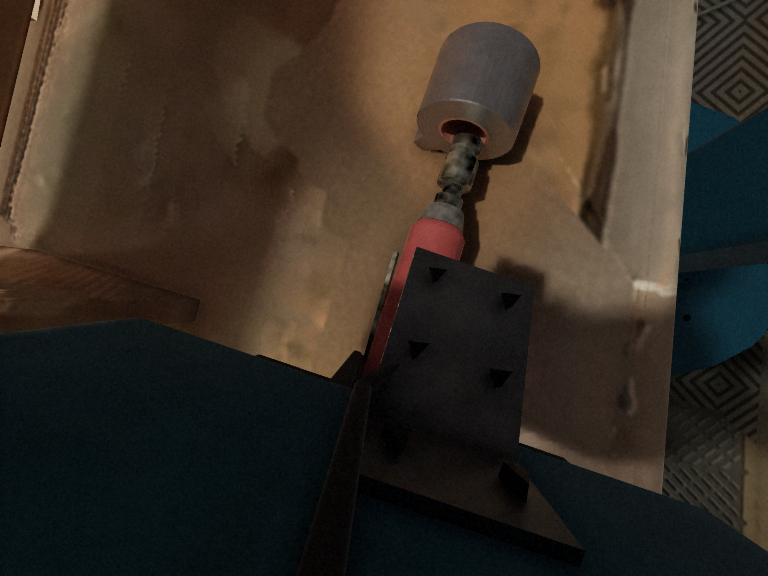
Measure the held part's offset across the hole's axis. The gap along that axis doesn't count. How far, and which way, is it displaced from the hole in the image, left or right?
3.4 mm right

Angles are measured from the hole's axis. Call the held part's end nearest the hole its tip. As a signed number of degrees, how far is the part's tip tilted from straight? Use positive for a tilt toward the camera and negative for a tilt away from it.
-4.7°

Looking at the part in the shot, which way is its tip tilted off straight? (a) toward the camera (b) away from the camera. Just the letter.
b

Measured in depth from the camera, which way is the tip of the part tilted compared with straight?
Away from the camera
